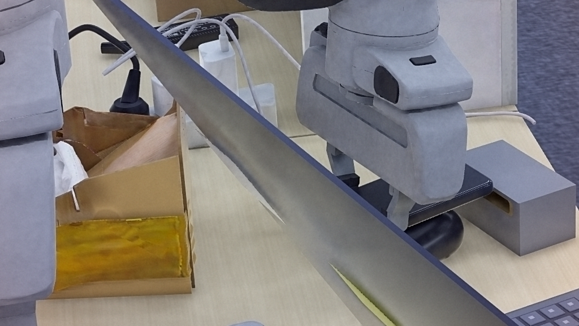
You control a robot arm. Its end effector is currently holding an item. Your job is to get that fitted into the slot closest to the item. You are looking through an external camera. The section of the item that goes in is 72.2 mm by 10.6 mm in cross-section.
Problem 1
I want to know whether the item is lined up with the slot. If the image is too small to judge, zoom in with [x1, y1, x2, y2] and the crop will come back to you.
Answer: [330, 80, 540, 290]
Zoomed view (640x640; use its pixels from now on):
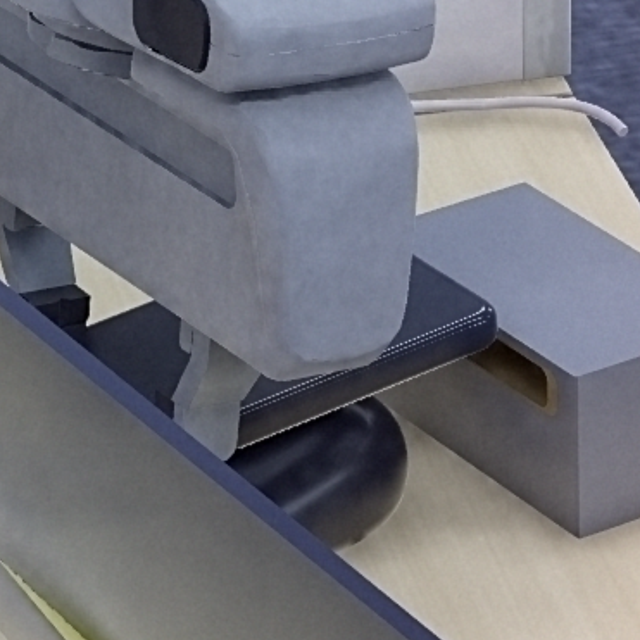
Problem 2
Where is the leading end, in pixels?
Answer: (434, 277)
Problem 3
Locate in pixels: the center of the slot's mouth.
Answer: (471, 340)
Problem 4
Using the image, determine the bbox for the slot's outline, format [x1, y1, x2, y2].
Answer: [397, 272, 547, 411]
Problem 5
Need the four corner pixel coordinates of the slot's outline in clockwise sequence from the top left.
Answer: (397, 272), (547, 371), (547, 411), (398, 311)
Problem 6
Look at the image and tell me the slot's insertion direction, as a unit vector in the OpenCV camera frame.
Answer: [0.88, -0.26, 0.40]
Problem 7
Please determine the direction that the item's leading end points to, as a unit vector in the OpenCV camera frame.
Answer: [0.86, -0.33, 0.40]
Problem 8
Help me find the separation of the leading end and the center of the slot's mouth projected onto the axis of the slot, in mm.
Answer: 2.8 mm
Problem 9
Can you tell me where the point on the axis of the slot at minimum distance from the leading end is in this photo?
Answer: (462, 343)
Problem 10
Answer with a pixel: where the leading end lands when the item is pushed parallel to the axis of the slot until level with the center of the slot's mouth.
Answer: (442, 274)
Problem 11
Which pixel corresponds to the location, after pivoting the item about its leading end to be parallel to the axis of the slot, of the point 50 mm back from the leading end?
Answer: (282, 325)
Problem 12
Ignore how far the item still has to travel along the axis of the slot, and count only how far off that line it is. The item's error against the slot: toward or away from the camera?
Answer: Away
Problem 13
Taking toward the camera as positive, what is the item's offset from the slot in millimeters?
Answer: -3.7 mm
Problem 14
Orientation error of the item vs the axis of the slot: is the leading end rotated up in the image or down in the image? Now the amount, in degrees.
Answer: Up, 4°
